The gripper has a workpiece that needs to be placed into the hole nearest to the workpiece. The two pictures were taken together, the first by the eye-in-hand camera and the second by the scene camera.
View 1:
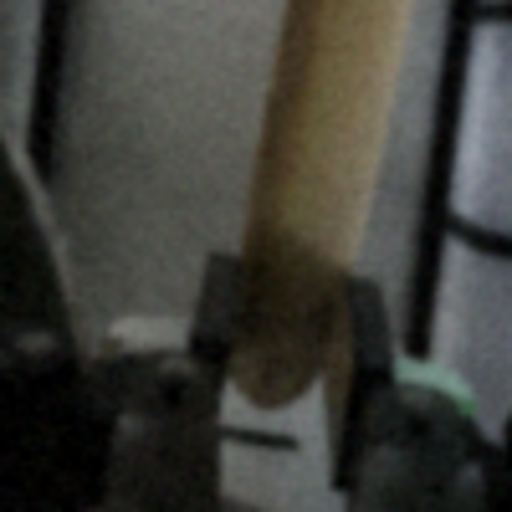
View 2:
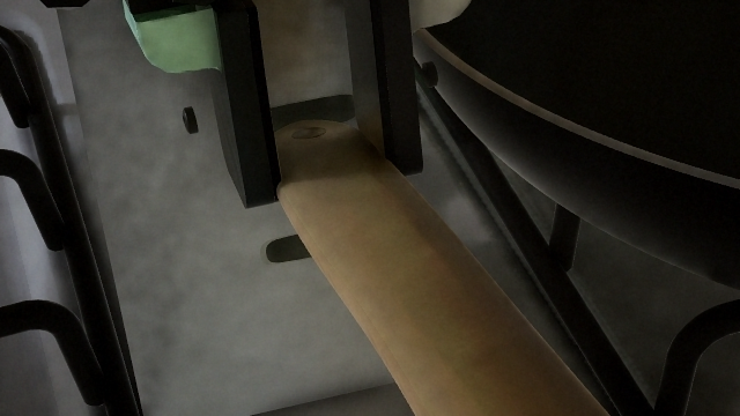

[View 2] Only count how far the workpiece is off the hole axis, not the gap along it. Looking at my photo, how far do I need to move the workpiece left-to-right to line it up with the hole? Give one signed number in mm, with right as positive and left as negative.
+1.8 mm
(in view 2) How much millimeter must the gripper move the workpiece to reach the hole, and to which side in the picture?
1.8 mm to the right
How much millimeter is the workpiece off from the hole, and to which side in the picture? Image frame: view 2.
1.8 mm to the left
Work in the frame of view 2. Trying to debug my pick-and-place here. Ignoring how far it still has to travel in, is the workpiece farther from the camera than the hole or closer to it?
Closer
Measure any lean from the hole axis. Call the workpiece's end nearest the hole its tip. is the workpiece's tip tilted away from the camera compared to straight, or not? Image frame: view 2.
yes
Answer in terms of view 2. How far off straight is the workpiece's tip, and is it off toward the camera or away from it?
20°, away from the camera
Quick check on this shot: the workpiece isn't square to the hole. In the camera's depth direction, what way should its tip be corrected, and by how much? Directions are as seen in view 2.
Toward the camera, 20°
